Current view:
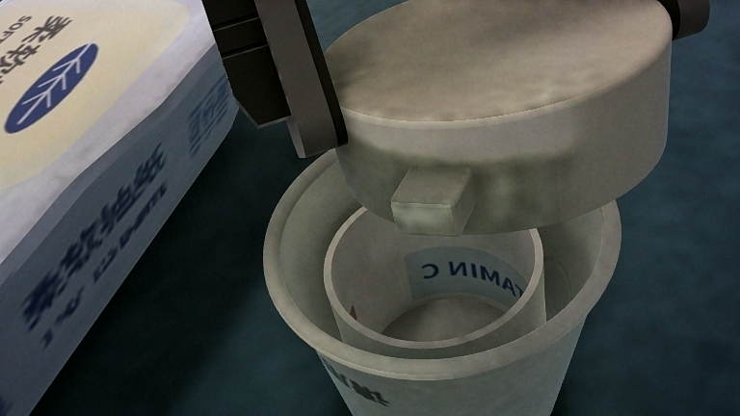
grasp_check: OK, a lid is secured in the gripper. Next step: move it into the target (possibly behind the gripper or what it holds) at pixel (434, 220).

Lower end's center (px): [498, 142]
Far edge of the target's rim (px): [426, 118]
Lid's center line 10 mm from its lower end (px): [491, 88]
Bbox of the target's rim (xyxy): [275, 117, 603, 357]
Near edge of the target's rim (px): [446, 358]
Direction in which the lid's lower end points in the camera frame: [0.20, 0.82, 0.53]
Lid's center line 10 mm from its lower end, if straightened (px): [494, 94]
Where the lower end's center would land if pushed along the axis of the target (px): [507, 255]
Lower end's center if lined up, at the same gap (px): [415, 110]

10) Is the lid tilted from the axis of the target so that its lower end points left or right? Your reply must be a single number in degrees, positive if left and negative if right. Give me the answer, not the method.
-2

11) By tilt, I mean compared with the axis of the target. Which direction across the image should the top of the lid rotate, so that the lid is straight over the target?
Right

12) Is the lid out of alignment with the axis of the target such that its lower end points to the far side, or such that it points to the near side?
Near side

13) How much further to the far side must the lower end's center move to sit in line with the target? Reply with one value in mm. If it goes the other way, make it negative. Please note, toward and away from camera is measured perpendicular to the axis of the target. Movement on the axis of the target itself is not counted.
11.9

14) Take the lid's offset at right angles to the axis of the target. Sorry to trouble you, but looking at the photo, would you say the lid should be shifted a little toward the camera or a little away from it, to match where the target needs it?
away
